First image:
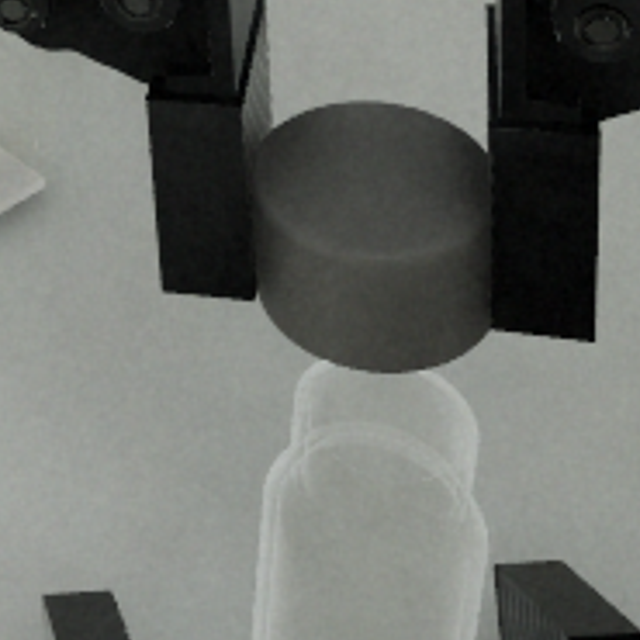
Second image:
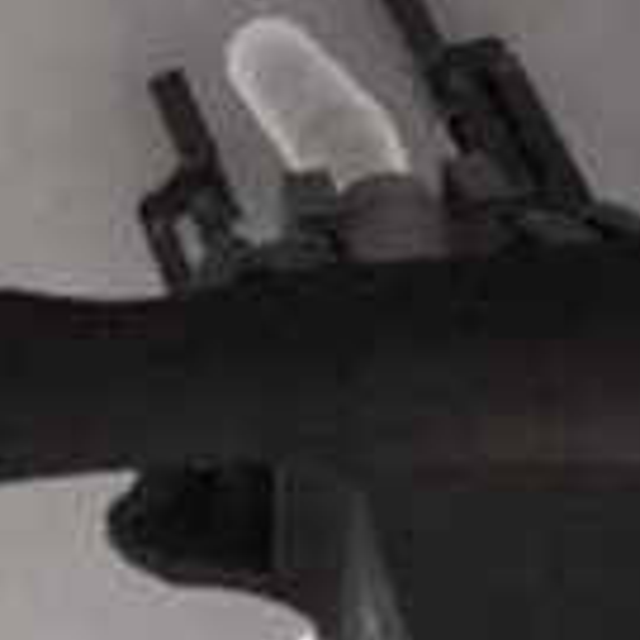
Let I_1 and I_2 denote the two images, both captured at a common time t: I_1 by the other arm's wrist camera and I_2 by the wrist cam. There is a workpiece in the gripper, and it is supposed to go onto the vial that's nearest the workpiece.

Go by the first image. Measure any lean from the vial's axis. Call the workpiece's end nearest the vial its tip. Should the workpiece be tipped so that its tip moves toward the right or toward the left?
Its tip should move toward the left.
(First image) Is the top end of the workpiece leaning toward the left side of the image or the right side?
Left side
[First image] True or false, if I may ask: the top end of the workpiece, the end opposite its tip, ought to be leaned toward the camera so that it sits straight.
False
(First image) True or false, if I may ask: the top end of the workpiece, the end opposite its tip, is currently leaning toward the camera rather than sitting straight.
True
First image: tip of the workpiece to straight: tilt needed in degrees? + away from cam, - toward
-2.8°
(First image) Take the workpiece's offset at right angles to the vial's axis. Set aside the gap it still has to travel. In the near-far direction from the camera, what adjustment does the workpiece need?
Move it farther from the camera.
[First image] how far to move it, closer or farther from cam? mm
farther, 3.5 mm
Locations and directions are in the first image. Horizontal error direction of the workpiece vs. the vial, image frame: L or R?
L
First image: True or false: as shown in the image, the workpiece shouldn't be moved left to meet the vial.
True
